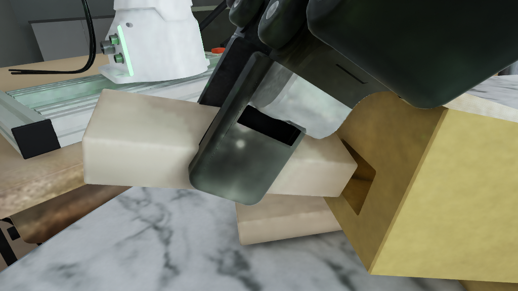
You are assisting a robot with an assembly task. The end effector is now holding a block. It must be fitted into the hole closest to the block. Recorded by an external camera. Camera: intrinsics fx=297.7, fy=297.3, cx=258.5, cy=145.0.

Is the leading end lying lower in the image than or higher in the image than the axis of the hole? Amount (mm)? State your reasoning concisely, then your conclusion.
Leading end at [333, 157], hole at [348, 173]
Gap along the axis ≈ 2.8 mm
Pushed straight in, it lands at [340, 158]
Its miss has a component of 13.2 px toward the top of the picture
Scale that way ≈ 2.9 px/mm
Offset = 13.2 / 2.9 = 4.6 mm
Answer: 4.6 mm higher
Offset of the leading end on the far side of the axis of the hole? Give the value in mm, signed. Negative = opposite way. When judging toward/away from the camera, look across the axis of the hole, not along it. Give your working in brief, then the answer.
Leading end at [333, 157], hole at [348, 173]
Gap along the axis ≈ 2.8 mm
Pushed straight in, it lands at [340, 158]
Its miss has a component of 9.9 px to the far side
Scale that way ≈ 1.46 px/mm
Offset = 9.9 / 1.46 = 6.8 mm
Answer: 6.8
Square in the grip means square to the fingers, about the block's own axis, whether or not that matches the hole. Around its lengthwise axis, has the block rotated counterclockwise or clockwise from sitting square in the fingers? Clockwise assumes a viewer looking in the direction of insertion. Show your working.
Across its leading end, its midline runs from [325, 173] to [342, 141]
Square in the fingers, that would run from [326, 175] to [340, 139]
So it's rolled about 11° clockwise
Answer: Clockwise
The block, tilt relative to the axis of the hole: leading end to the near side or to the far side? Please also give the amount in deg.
7° to the far side
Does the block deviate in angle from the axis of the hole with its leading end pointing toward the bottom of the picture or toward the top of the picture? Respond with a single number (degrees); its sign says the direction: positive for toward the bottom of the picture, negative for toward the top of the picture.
-2
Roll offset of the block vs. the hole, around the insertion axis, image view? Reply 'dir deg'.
cw 13
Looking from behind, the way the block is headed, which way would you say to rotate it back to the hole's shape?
Counterclockwise.
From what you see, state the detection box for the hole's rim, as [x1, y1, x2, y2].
[328, 137, 376, 216]
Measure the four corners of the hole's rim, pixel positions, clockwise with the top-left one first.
[341, 137], [376, 171], [358, 216], [328, 174]
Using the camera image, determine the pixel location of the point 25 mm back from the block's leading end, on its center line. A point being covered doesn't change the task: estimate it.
[268, 151]
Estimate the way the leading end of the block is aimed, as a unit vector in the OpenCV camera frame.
[0.94, 0.10, 0.34]
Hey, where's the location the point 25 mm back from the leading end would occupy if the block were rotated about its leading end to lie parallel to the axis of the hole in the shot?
[265, 147]
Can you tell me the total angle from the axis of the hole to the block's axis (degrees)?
8
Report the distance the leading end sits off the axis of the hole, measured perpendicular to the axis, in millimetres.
8.2
